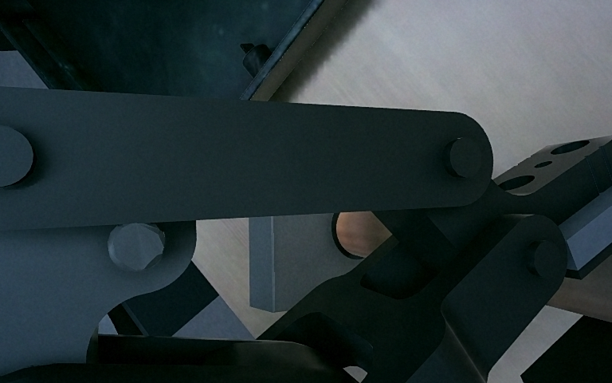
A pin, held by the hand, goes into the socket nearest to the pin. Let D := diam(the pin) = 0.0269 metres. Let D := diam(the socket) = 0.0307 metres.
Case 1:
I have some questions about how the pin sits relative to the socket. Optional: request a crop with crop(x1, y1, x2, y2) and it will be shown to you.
crop(290, 170, 420, 300)
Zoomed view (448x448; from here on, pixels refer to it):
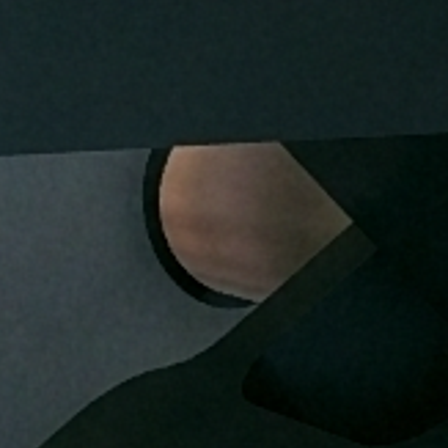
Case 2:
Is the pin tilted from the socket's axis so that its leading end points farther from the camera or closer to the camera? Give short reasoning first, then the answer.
If it were straight, the pin would be seen about 39° from end-on
It's seen about 28° from end-on
Its back end leans 39 - 28 = 11° closer to the camera, so its leading end points farther from the camera
=> farther
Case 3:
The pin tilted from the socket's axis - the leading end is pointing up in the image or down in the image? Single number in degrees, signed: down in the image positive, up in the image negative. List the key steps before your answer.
Leading end at (241, 198)
20 mm back along its center line: (313, 206)
If it were straight, that would be at (338, 188)
The difference has a component of 15.5 px down in the image
At about 7.83 px/mm, that's 15.5 / 7.83 = 2.0 mm
Its back end leans asin(2.0 / 20) = 6° that way, so its leading end points up in the image
=> -6
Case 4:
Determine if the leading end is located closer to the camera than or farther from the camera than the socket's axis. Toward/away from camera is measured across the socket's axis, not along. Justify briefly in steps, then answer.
Leading end at (241, 198), socket at (229, 201)
Gap along the axis ≈ 4.7 mm
Pushed straight in, it lands at (220, 200)
Its miss has a component of 8.9 px closer to the camera
Scale that way ≈ 5.45 px/mm
Offset = 8.9 / 5.45 = 1.6 mm
=> closer
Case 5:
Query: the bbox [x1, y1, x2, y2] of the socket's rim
[142, 97, 309, 308]
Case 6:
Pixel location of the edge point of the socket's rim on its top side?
(217, 97)
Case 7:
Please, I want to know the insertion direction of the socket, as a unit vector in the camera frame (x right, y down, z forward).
[-0.51, 0.14, 0.85]
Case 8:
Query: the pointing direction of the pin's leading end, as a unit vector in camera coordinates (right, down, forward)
[-0.33, 0.03, 0.94]
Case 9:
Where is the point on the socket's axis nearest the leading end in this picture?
(250, 199)
